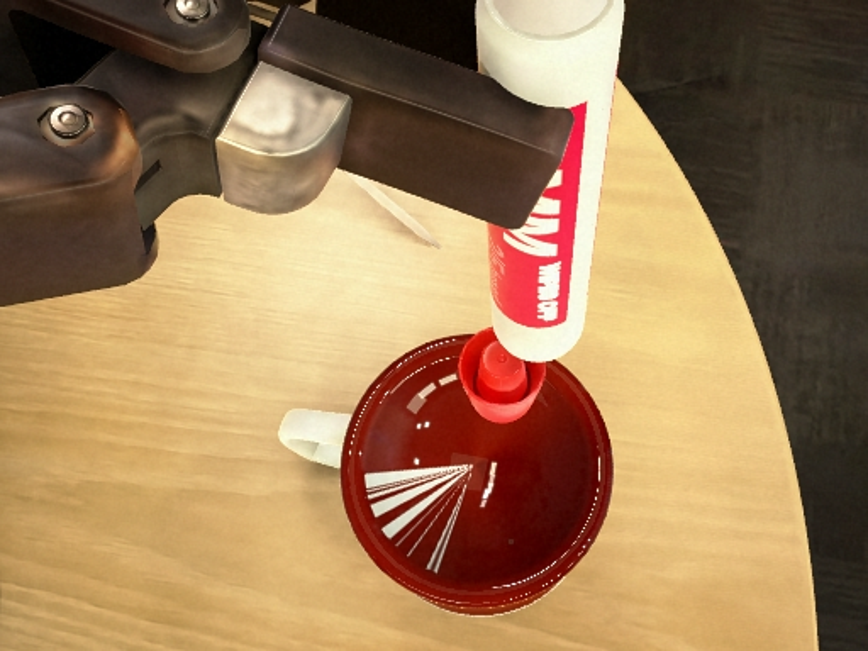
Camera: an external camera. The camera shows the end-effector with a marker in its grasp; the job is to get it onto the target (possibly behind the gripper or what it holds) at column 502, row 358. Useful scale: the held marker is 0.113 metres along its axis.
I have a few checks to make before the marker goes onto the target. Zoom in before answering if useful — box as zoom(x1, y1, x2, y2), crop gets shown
zoom(450, 210, 620, 380)
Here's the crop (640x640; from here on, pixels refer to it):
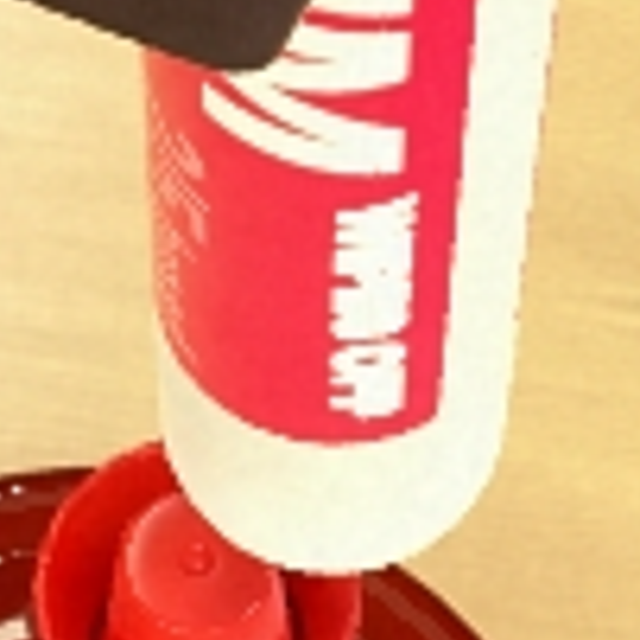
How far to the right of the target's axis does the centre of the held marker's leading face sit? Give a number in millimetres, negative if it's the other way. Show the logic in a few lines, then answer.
Lower end at (331, 418), target at (197, 559)
Gap along the axis ≈ 12.1 mm
Pushed straight on, it lands at (321, 490)
Its miss has a component of 117.0 px to the right
Scale that way ≈ 17.68 px/mm
Offset = 117.0 / 17.68 = 6.6 mm
So: 6.6
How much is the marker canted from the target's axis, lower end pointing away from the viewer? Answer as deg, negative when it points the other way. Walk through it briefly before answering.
Lower end at (331, 418)
30 mm back along its center line: (341, 155)
If it were straight, that would be at (362, 196)
The difference has a component of 39.6 px away from the viewer
At about 20.33 px/mm, that's 39.6 / 20.33 = 1.9 mm
Its back end leans asin(1.9 / 30) = 4° that way, so its lower end points toward the viewer
So: -4
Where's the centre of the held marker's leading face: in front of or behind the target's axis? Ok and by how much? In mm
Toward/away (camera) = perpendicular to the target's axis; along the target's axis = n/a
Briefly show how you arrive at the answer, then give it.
Lower end at (331, 418), target at (197, 559)
Gap along the axis ≈ 12.1 mm
Pushed straight on, it lands at (321, 490)
Its miss has a component of 79.7 px away from the viewer
Scale that way ≈ 16.92 px/mm
Offset = 79.7 / 16.92 = 4.7 mm
So: 4.7 mm behind
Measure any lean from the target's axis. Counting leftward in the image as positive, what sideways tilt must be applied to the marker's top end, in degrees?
-2°
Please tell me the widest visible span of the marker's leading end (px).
340
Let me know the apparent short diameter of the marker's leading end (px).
311
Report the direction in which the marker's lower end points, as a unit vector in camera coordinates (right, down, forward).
[0.09, 0.39, 0.92]
